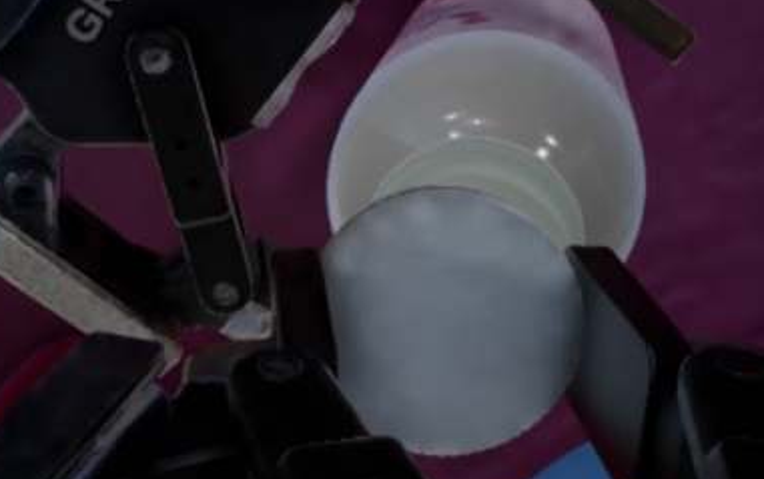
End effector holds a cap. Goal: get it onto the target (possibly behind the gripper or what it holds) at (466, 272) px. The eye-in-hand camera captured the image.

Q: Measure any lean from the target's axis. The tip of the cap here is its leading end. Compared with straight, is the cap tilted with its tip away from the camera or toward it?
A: It's tilted with its tip away from the camera.
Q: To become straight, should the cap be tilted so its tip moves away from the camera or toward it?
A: It should be tilted so its tip moves toward the camera.
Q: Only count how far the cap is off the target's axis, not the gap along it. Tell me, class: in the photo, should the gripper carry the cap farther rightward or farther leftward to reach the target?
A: It should carry it farther rightward.
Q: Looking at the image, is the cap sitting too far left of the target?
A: Yes
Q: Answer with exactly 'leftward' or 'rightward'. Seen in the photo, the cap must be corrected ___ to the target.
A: rightward
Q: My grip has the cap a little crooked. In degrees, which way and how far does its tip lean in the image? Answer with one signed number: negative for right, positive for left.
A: 11°
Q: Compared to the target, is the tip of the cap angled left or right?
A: Left.
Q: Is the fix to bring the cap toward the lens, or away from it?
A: Away from the lens, 2.3 mm.
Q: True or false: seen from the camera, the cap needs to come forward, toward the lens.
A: False
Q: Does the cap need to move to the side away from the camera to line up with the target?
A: Yes
